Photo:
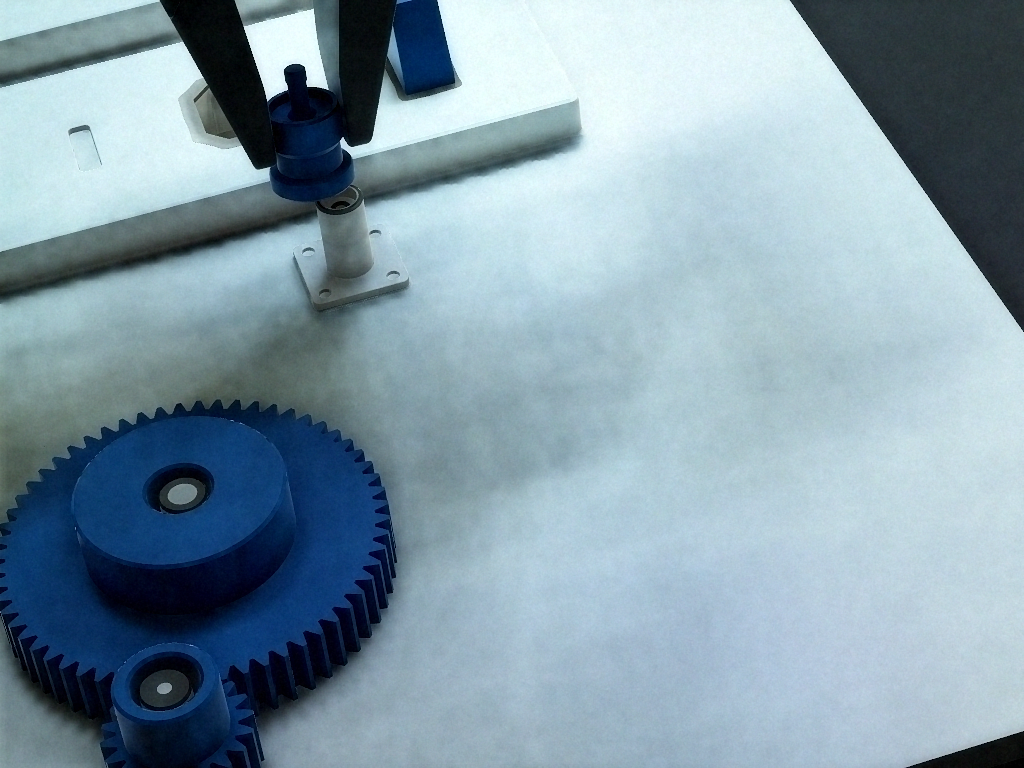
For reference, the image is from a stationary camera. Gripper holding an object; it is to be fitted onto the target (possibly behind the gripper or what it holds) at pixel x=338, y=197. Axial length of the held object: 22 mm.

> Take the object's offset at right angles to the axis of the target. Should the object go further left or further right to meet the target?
right

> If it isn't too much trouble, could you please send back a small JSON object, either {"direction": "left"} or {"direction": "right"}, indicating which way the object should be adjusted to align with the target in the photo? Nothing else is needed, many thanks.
{"direction": "right"}

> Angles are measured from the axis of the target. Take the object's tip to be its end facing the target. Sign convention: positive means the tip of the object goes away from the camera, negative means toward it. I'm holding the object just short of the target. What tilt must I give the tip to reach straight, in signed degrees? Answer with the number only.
7

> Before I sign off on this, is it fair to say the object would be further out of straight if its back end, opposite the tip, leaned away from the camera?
Yes

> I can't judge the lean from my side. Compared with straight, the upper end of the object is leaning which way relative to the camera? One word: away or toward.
away

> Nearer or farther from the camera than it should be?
farther
